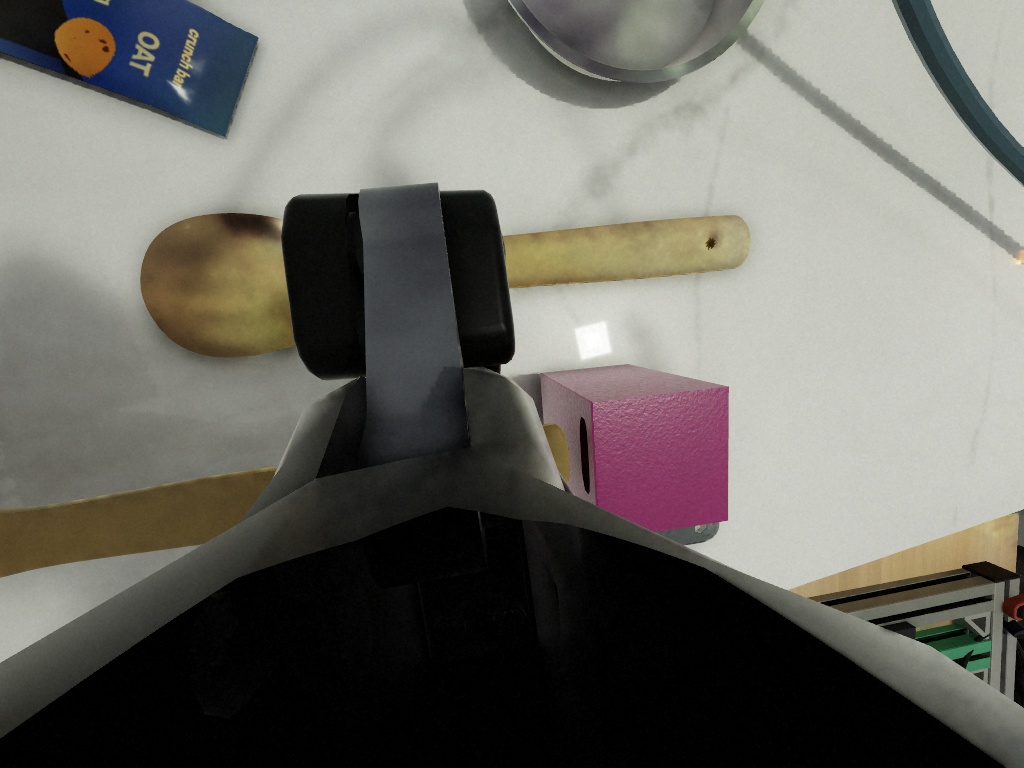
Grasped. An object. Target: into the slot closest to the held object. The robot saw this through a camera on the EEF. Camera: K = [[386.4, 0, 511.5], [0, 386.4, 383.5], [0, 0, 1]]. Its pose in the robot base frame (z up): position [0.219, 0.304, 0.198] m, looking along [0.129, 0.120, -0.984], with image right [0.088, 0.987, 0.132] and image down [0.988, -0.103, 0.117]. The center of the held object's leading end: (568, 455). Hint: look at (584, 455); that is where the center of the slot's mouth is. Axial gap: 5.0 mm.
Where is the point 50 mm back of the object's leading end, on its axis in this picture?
(428, 477)
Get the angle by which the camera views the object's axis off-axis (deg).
78 degrees
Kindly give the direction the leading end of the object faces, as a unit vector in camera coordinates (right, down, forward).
[0.99, -0.13, 0.09]
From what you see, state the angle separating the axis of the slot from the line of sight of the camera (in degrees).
74 degrees
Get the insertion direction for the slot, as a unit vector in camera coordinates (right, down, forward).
[0.99, -0.10, 0.12]
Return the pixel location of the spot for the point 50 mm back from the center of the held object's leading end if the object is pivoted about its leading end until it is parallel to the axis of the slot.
(427, 473)
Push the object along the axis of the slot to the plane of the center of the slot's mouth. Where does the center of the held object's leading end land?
(581, 454)
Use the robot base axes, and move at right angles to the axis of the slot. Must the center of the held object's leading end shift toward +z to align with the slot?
yes
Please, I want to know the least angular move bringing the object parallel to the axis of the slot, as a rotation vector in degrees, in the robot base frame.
[-1, 0, -2]
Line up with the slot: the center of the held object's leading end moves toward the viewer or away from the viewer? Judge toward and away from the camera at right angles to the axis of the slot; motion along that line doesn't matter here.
toward
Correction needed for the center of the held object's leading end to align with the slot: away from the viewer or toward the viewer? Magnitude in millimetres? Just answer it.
toward, 3.3 mm
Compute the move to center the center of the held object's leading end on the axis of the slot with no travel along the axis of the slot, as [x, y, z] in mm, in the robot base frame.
[-0.5, 0.0, 3.3]
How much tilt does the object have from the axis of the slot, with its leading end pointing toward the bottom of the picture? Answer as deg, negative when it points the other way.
-1
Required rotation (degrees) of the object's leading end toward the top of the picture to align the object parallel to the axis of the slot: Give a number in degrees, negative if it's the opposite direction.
-1
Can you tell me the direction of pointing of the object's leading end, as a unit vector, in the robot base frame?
[-0.03, 1.00, 0.02]
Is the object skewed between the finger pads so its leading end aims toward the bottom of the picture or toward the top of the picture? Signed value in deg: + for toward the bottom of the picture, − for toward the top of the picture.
0
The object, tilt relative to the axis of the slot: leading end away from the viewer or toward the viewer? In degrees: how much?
toward, 2 degrees
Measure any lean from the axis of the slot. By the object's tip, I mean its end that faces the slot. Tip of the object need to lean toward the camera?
No
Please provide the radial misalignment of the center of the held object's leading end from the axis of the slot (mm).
3.4 mm
